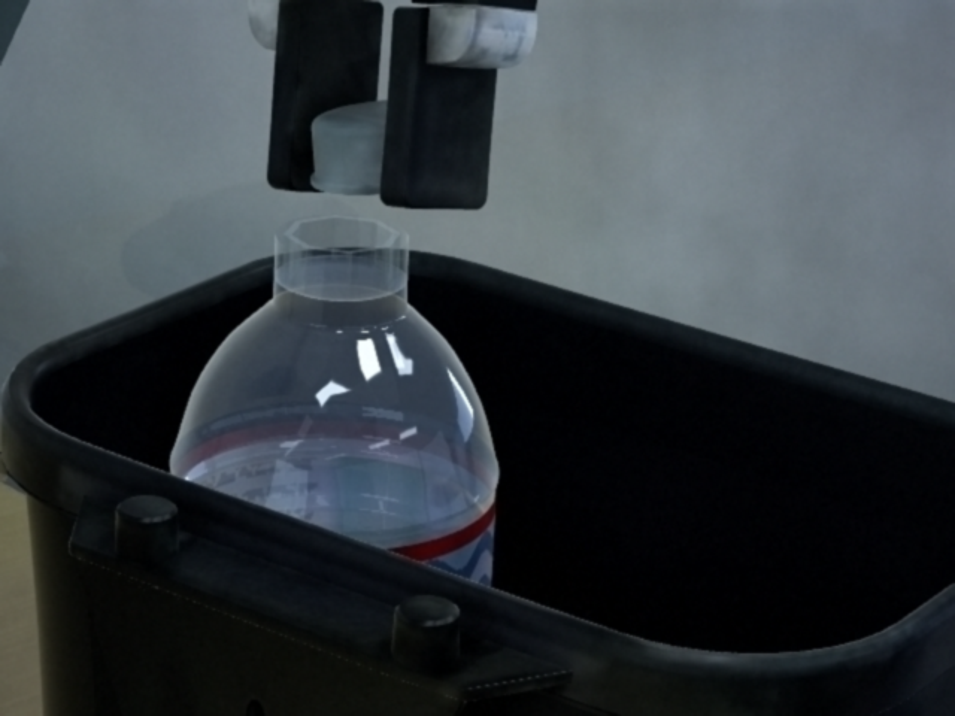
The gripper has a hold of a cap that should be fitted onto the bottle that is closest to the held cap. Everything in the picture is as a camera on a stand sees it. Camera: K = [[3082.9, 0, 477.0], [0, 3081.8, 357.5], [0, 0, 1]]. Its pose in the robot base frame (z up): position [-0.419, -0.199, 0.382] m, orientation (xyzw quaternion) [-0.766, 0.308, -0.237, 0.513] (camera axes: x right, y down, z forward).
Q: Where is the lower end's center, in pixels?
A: (387, 176)
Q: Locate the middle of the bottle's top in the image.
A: (342, 233)
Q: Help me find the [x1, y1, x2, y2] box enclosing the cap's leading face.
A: [311, 158, 464, 195]
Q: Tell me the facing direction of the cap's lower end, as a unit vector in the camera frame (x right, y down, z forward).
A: [0.09, 0.96, 0.28]
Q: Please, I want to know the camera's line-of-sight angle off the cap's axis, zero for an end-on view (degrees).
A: 77°
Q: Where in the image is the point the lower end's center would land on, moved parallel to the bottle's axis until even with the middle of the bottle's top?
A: (386, 225)
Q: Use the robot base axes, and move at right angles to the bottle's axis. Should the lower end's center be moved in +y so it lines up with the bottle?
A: Yes
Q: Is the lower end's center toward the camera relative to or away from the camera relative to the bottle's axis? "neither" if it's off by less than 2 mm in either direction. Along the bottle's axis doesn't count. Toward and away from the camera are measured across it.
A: Away
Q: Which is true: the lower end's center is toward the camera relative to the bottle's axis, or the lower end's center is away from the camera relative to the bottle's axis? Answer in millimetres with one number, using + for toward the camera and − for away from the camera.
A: -6.1
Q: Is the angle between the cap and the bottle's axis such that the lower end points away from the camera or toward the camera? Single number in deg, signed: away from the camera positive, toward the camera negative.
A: -5
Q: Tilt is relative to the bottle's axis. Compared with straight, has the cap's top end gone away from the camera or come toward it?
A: Away
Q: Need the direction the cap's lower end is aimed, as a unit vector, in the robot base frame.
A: [0.03, -0.16, -0.99]
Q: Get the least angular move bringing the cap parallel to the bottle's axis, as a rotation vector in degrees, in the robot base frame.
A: [9, 2, 0]
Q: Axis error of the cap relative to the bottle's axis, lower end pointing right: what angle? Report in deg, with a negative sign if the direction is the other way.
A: 8
